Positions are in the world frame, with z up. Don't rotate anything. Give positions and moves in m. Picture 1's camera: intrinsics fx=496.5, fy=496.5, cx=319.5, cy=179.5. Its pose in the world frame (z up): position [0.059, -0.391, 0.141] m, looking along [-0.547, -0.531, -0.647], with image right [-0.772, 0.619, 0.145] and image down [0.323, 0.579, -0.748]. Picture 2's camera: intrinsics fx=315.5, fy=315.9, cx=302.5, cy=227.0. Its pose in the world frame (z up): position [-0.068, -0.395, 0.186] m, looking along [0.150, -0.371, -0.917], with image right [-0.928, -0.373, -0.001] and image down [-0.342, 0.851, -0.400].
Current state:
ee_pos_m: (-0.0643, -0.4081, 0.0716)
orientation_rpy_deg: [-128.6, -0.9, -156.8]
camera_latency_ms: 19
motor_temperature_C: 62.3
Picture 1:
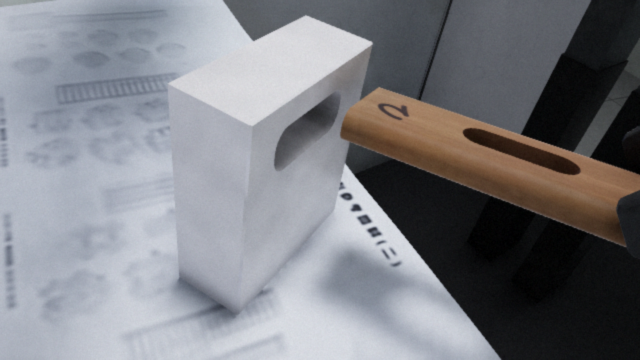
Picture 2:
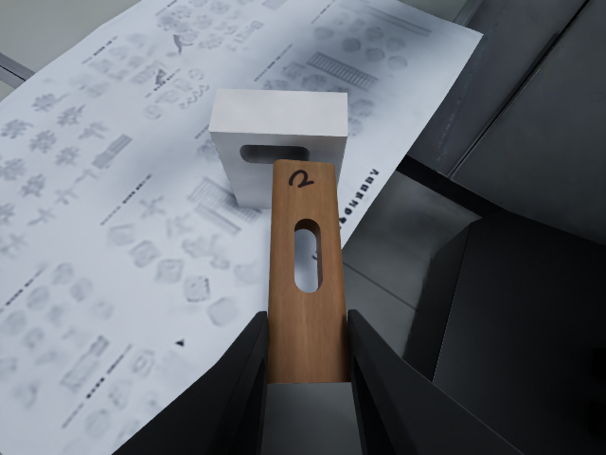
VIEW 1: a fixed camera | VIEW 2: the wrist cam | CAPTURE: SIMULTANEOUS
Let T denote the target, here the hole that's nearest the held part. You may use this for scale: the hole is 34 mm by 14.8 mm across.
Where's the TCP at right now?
(-0.0643, -0.4081, 0.0716)
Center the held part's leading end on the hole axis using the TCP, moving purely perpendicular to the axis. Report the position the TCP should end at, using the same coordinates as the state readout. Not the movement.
(-0.0507, -0.4033, 0.0685)
